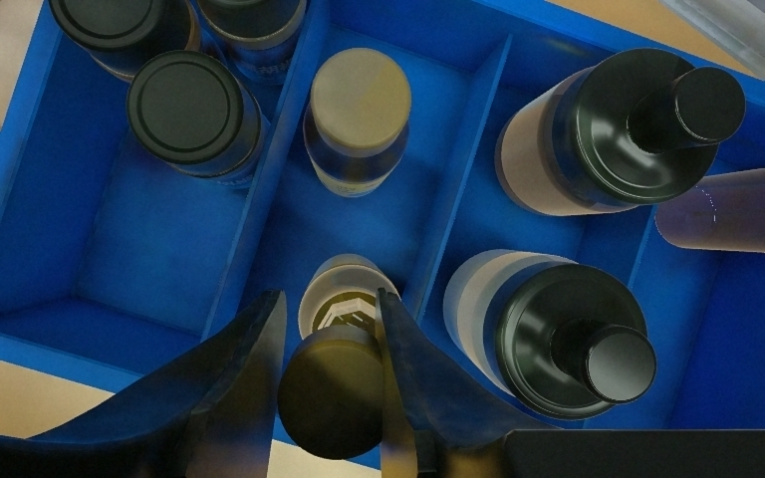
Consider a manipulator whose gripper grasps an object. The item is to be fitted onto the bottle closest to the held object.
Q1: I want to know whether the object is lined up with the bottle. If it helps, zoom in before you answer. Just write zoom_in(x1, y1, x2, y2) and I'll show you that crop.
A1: zoom_in(240, 238, 480, 478)
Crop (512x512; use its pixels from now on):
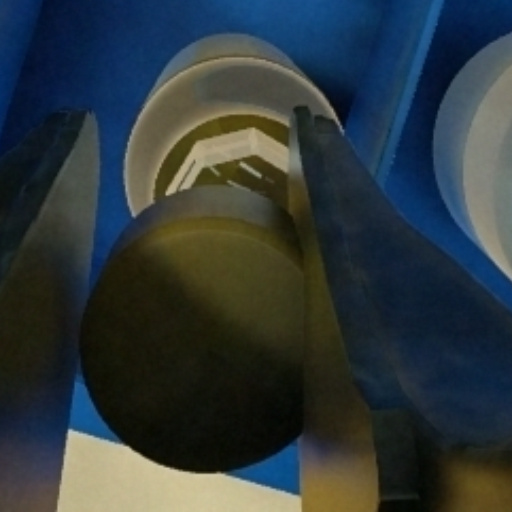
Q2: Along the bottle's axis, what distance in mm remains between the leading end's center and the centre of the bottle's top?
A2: Can't tell exactly when looking along the axis: about 1 to 18 mm. A side view would help.
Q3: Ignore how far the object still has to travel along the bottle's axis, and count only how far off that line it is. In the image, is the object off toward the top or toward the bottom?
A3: Bottom
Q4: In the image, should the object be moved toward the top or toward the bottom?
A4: Top
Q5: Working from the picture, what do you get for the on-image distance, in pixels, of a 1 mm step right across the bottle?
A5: 7.9
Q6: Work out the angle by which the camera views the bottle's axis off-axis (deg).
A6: 12
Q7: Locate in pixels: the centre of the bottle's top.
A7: (244, 225)
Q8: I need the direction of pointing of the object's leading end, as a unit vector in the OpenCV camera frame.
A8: [-0.05, -0.03, 1.00]
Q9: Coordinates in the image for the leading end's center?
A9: (213, 297)
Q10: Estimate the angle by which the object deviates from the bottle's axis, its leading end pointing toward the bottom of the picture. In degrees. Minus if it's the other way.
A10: -1
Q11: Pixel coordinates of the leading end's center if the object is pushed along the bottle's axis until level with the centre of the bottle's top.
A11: (213, 276)
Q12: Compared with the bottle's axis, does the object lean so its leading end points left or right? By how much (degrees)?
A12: 1° right
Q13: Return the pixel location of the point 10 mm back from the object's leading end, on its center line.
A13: (211, 322)
